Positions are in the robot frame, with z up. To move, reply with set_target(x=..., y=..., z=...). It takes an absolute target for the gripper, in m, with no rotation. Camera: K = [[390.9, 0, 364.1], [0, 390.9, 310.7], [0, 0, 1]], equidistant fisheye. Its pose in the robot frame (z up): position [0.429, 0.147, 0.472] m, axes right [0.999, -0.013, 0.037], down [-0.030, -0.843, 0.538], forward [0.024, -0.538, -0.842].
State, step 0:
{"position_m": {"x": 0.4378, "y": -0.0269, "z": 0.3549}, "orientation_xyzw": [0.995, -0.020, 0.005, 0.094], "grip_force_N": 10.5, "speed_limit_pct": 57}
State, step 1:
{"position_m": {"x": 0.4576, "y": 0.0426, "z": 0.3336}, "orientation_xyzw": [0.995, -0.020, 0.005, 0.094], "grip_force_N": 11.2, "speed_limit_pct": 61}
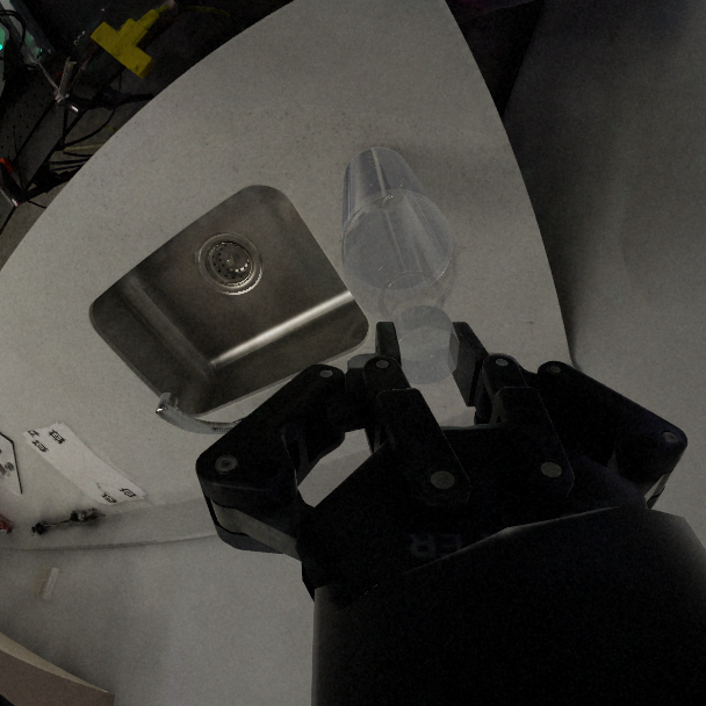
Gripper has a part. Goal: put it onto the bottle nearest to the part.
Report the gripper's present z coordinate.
0.3336 m
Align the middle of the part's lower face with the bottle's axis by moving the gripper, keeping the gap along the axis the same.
set_target(x=0.4567, y=0.0459, z=0.3336)
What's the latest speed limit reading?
61%
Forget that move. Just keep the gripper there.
set_target(x=0.4576, y=0.0426, z=0.3336)
